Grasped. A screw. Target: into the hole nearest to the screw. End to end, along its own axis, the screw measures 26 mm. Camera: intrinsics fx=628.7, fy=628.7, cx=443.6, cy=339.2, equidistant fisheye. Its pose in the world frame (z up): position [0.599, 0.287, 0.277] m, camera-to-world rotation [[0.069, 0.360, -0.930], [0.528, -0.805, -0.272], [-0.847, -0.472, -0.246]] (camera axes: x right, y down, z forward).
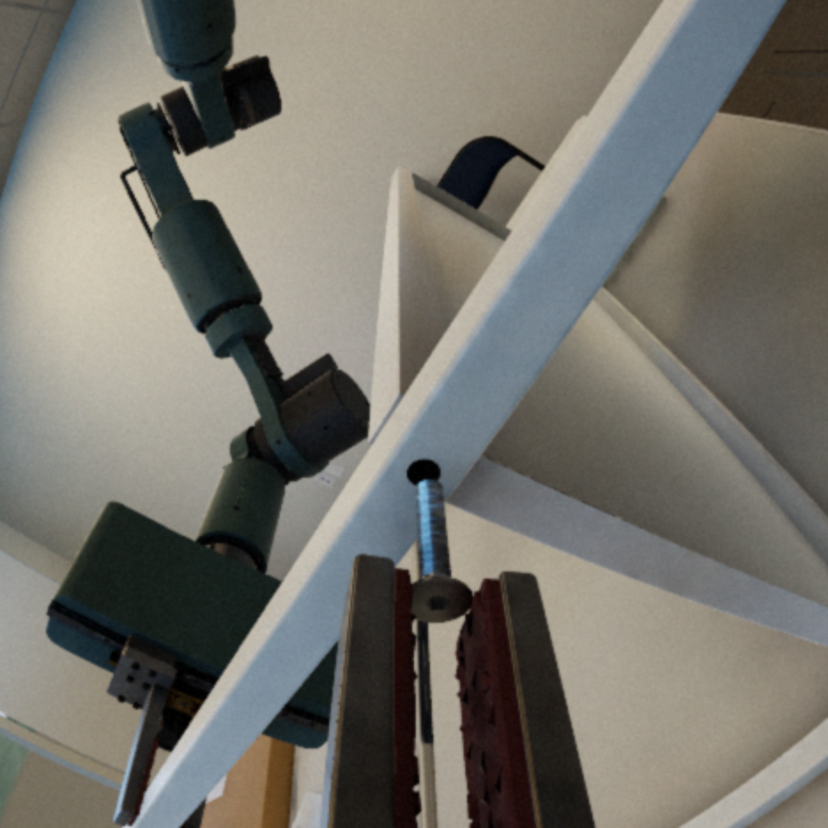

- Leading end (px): (429, 487)
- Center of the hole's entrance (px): (423, 473)
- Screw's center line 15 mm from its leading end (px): (433, 549)
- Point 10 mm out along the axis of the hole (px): (426, 504)
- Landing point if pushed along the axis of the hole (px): (426, 461)
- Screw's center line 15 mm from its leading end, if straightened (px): (433, 542)
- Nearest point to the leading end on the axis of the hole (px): (425, 500)
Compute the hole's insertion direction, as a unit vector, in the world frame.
[-1.00, 0.00, 0.00]
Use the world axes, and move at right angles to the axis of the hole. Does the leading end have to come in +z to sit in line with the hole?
No
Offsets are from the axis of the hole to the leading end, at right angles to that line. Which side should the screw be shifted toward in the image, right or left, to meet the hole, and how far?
Left, 1 mm
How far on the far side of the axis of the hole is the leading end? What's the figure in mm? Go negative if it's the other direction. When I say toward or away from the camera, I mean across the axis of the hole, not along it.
-3
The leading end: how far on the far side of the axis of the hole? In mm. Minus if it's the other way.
-3
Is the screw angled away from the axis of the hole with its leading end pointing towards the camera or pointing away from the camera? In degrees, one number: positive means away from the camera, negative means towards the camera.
-5.9
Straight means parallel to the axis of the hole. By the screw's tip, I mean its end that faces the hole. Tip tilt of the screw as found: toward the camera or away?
As found, the tip is tilted 5.9° toward the camera.
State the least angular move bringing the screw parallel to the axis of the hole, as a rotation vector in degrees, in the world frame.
[0, -3, 5]
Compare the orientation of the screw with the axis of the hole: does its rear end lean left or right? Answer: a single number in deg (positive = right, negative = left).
-0.7
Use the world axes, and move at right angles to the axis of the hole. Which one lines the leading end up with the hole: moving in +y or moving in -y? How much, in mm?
3 mm -y
